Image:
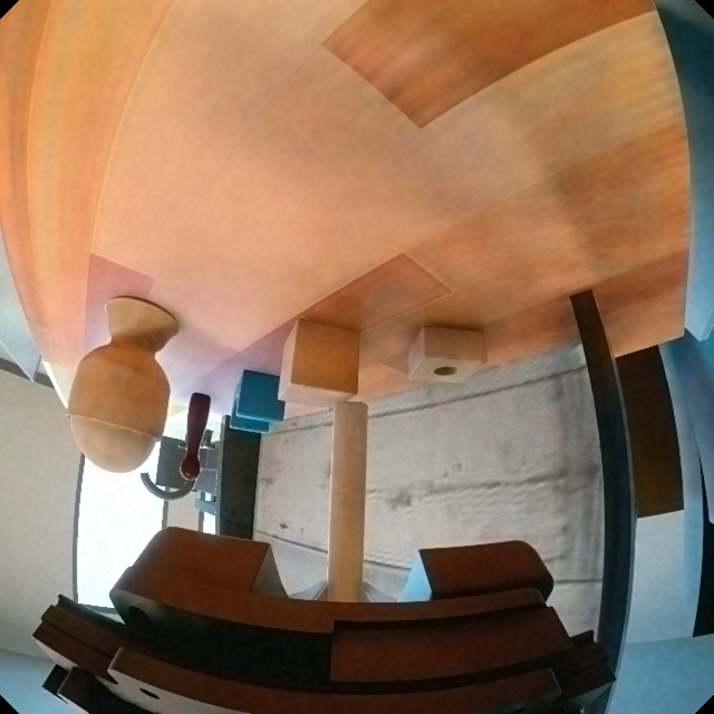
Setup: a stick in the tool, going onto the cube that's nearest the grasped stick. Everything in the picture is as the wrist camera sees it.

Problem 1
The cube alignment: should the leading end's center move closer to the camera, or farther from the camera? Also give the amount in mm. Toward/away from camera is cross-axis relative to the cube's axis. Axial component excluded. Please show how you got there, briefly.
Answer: Leading end at (351, 404), cube at (315, 397)
Gap along the axis ≈ 0.9 mm
Pushed straight on, it lands at (351, 402)
Its miss has a component of 2.5 px farther from the camera
Scale that way ≈ 0.6 px/mm
Offset = 2.5 / 0.6 = 4.2 mm
So: closer, 4.2 mm
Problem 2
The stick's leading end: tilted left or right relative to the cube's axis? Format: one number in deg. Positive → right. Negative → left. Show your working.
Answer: Leading end at (351, 404)
50 mm back along its center line: (348, 515)
If it were straight, that would be at (345, 516)
The difference has a component of 2.7 px right
At about 2.33 px/mm, that's 2.7 / 2.33 = 1.2 mm
Its rear end leans asin(1.2 / 50) = 1° that way, so its leading end points left
So: -1
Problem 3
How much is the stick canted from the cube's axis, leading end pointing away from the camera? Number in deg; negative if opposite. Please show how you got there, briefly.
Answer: If it were straight, the stick would be seen about 75° from end-on
It's seen about 79° from end-on
Its rear end leans 79 - 75 = 4° farther from the camera, so its leading end points closer to the camera
So: -4
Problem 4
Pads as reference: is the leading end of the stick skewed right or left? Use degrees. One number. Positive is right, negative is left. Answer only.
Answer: -1
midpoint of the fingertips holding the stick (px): (343, 587)
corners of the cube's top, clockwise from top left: (290, 383), (358, 395), (335, 409), (277, 400)
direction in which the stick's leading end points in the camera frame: [0.02, -0.94, 0.34]
